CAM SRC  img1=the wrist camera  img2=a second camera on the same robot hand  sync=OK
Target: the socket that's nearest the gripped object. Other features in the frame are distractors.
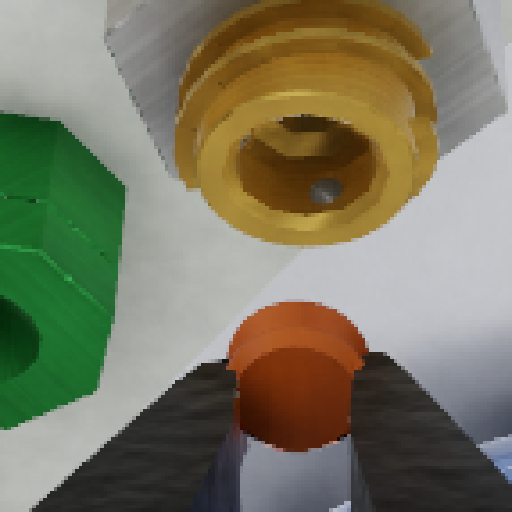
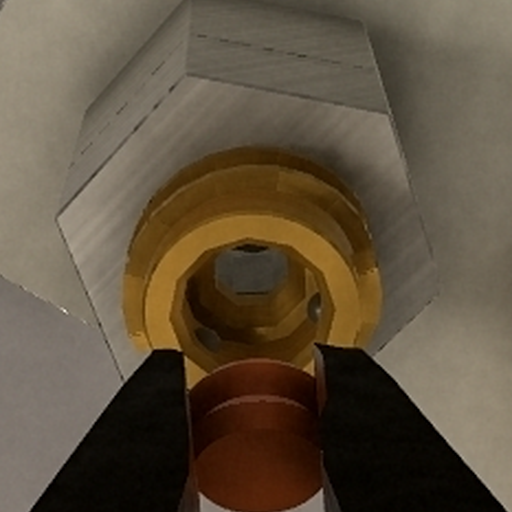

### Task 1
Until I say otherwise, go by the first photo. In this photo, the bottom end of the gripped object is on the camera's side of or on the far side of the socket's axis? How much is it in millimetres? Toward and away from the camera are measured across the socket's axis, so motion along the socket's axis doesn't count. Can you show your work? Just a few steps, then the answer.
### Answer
The first photo: leading end at x=298, y=354, socket at x=305, y=173
The second photo: leading end at x=257, y=402, socket at x=252, y=314
Let g be the gap along the axis, d the offset away from the first photo's camera, and s the offset to the right in the first photo
s ≈ -0.2 mm
In the first photo it looks 15.3 mm out along the axis: 0.71 g + 0.7 d = 15.3
In the second photo it looks 6.9 mm out along the axis: 0.44 g - 0.9 d - 0.01 s = 6.9
Solving: g = 19.6 mm, d = 1.9 mm
=> 1.9 mm to the far side

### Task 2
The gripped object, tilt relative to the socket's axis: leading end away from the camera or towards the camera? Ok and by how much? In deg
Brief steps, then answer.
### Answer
Leading end at x=298, y=354
10 mm back along its center line: x=295, y=420
If it were straight, that would be at x=296, y=449
The difference has a component of 24.3 px towards the camera
At about 7.78 px/mm, that's 24.3 / 7.78 = 3.1 mm
Its back end leans asin(3.1 / 10) = 18° that way, so its leading end points away from the camera
=> 18 degrees away
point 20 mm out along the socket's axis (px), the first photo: x=301, y=343
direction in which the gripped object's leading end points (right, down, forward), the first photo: [0.04, -0.40, 0.92]
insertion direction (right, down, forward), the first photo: [0.02, -0.67, 0.74]
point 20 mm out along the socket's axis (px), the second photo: x=255, y=427
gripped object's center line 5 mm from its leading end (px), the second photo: x=259, y=452
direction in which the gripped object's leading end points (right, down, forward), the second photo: [-0.01, -0.69, 0.72]
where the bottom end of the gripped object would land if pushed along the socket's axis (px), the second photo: x=254, y=294
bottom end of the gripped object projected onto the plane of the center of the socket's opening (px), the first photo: x=302, y=188

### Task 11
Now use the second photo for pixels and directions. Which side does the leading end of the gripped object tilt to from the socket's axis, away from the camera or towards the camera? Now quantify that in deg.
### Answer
18 degrees towards

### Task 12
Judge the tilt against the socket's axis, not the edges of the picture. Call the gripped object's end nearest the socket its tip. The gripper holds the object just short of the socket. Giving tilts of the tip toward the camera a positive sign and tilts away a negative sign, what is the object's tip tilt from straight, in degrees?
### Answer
+18°
